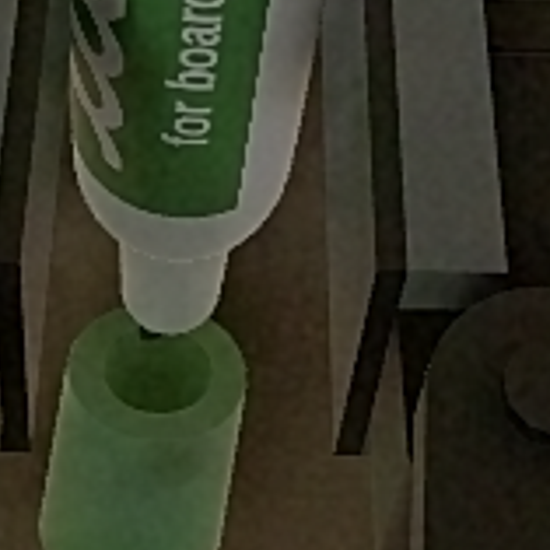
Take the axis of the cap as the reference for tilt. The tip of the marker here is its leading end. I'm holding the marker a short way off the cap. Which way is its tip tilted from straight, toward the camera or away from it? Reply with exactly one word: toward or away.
away
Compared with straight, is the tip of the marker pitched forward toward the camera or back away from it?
The tip is pitched back away from the camera.
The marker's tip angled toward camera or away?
away
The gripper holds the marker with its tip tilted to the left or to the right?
The tip is tilted to the right.
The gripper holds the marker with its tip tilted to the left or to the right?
The tip is tilted to the right.
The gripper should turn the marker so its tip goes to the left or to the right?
So the tip goes to the left.
